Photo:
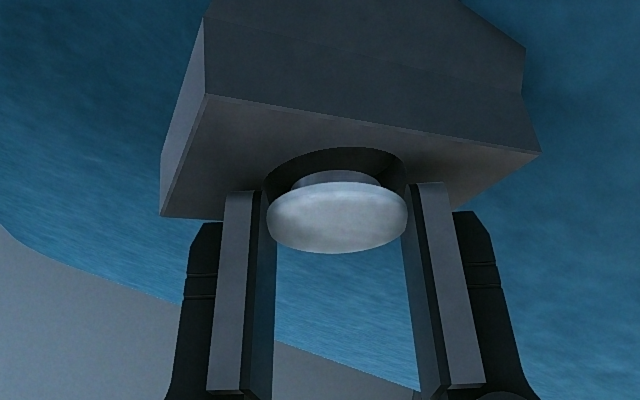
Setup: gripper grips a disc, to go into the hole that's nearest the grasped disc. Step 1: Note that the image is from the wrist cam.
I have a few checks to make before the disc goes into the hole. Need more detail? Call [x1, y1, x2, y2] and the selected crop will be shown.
[170, 60, 480, 370]
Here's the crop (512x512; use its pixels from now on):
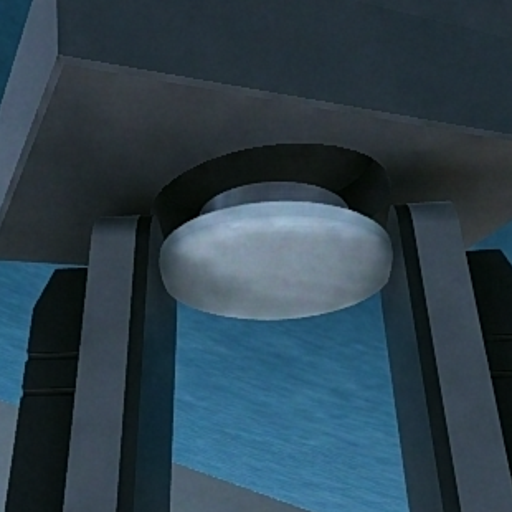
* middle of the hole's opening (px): [271, 207]
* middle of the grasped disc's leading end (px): [273, 219]
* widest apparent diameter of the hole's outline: 242 px
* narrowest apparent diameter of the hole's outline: 108 px
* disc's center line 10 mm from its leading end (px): [277, 291]
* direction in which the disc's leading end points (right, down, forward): [-0.03, -0.90, 0.44]
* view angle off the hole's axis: 64 degrees
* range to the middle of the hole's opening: 10.2 cm
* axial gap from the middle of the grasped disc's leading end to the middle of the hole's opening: 0.17 cm
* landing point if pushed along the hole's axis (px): [271, 207]
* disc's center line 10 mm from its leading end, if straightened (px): [284, 292]

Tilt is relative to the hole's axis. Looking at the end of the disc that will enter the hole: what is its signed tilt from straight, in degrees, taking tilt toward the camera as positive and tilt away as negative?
-2°

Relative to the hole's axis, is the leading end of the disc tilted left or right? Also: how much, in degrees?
right, 5 degrees

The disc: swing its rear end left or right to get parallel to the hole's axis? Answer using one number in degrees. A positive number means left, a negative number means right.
-5
